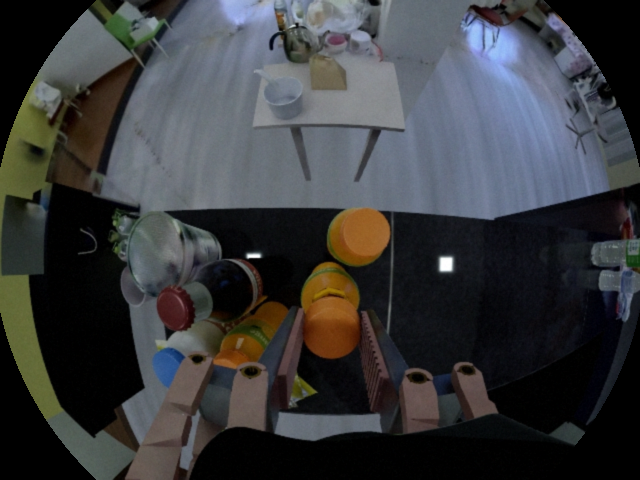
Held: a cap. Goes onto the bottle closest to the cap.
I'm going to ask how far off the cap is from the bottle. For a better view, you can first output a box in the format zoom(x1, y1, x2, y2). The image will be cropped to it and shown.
zoom(280, 240, 390, 350)
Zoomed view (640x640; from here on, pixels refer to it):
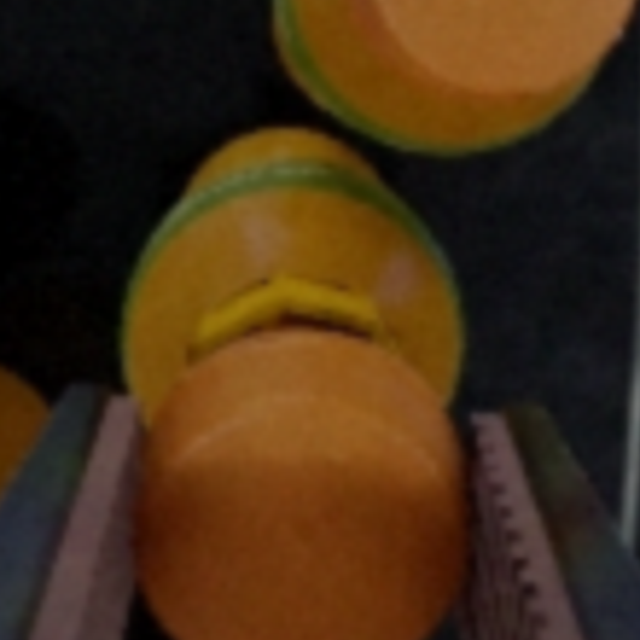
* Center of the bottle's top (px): x=297, y=418
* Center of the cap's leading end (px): x=300, y=479
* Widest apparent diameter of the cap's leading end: 320 px
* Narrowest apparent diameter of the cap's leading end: 287 px
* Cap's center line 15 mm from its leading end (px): x=300, y=543
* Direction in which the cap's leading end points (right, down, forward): [0.04, -0.04, 1.00]
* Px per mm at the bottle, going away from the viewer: 9.0
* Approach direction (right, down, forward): [0.03, 0.05, 1.00]
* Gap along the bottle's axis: 9 mm
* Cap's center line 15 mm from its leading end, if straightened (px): x=303, y=530
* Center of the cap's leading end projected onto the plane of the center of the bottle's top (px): x=298, y=454
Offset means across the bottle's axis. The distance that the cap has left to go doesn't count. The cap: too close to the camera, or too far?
Too far
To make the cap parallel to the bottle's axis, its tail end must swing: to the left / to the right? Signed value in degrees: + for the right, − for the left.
1
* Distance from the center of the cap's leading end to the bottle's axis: 4 mm
